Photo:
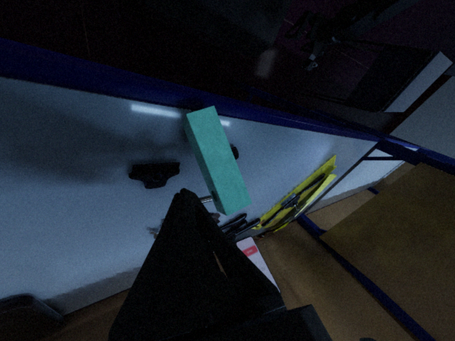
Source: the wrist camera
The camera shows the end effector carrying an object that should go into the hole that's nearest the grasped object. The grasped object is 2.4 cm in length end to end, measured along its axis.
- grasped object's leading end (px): (211, 198)
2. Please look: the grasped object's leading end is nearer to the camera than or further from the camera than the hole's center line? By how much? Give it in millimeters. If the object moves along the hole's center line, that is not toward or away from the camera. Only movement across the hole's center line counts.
Can't tell exactly from this view: somewhere between 10.0 mm nearer and 4.0 mm further. A closer look or another angle would help.
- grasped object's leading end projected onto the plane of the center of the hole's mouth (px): (215, 196)
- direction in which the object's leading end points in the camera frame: [0.96, -0.19, 0.19]
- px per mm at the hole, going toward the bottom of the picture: 1.2
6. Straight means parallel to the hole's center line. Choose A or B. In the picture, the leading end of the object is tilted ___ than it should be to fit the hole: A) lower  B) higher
A
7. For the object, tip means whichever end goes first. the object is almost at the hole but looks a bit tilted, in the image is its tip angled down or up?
its tip is angled down.
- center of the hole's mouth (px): (214, 196)
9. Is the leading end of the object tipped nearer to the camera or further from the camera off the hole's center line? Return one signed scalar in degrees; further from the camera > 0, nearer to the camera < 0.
-1
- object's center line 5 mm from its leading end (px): (205, 199)
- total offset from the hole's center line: 2.1 mm
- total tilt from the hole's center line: 12°
